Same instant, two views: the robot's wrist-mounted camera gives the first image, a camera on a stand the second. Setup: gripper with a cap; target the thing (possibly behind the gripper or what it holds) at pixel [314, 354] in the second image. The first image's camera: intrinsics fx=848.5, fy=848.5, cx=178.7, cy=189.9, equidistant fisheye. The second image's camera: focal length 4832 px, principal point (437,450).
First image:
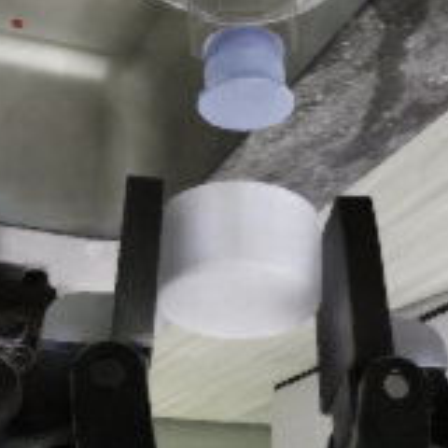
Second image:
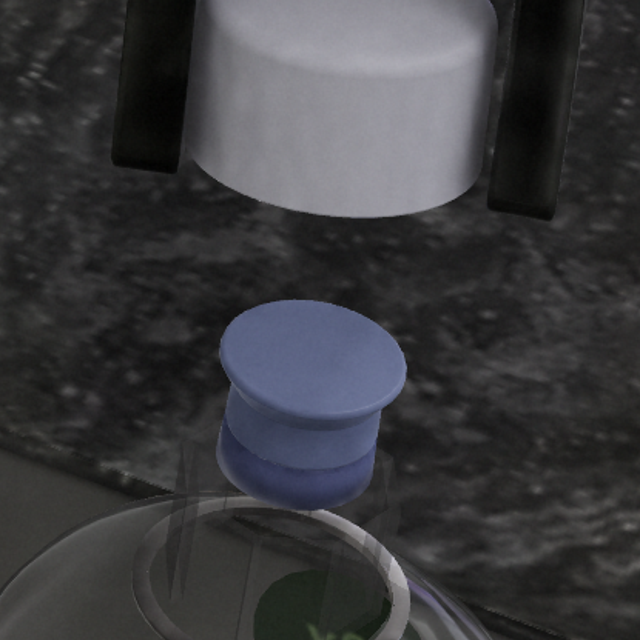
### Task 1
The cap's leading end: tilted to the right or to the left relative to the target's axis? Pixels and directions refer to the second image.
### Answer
right
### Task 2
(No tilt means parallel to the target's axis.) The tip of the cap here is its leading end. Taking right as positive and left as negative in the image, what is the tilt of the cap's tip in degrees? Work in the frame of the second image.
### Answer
3°
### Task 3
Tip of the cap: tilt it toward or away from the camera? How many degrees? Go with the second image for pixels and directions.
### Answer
Away, 8°
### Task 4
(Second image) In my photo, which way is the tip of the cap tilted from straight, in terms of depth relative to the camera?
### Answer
Toward the camera
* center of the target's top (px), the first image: (245,107)
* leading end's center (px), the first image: (238,225)
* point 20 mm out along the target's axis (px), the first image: (248,192)
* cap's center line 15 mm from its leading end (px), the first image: (237,294)
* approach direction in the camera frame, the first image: [0.01, -0.90, 0.43]
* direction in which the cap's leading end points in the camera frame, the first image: [0.05, -0.83, 0.55]
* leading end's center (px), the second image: (332,148)
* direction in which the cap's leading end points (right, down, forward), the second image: [-0.12, 0.86, 0.50]
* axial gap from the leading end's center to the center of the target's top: 27 mm
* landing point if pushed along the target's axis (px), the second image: (295,351)
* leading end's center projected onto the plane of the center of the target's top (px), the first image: (236,106)
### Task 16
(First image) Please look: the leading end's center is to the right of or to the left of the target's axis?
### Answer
left
